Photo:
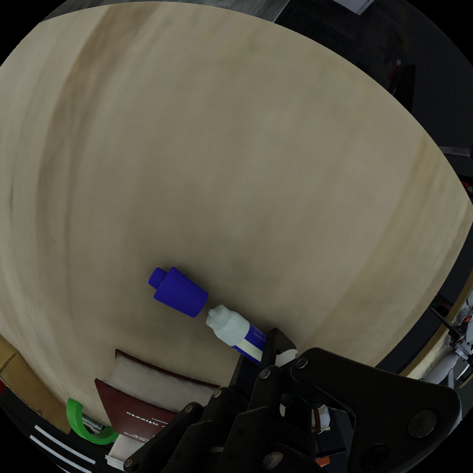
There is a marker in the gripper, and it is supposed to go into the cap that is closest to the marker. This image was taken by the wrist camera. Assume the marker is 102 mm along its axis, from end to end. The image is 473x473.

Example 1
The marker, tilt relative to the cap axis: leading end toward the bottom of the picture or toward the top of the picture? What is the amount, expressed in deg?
9 degrees up

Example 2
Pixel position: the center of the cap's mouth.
(200, 305)

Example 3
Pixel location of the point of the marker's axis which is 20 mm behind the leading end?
(236, 331)

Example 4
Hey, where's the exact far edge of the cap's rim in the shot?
(198, 303)

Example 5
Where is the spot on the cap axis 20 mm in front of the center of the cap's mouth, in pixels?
(232, 323)

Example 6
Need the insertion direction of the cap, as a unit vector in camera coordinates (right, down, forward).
[-0.81, -0.57, -0.18]

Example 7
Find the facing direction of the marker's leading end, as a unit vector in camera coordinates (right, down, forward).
[-0.69, -0.70, -0.18]

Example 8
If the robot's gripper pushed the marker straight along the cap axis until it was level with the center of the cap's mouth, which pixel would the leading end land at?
(200, 305)
